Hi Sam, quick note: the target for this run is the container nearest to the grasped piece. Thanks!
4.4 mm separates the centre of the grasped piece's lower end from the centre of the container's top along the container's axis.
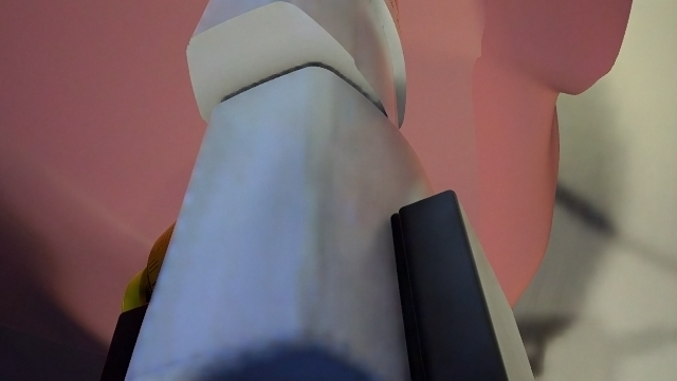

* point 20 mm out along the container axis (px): [289, 233]
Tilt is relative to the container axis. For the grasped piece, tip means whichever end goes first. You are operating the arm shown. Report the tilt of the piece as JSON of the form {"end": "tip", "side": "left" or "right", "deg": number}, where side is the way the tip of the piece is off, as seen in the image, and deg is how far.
{"end": "tip", "side": "left", "deg": 2.2}
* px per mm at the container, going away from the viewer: 5.6
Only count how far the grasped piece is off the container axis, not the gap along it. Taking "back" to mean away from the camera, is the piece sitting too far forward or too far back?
too far back
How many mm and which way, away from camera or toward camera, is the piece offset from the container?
9.0 mm away from the camera.
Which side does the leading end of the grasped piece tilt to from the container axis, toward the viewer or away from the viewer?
away
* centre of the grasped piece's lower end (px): [334, 207]
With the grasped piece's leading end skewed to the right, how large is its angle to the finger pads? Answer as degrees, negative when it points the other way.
0.6
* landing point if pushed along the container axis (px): [335, 188]
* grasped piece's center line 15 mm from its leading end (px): [333, 280]
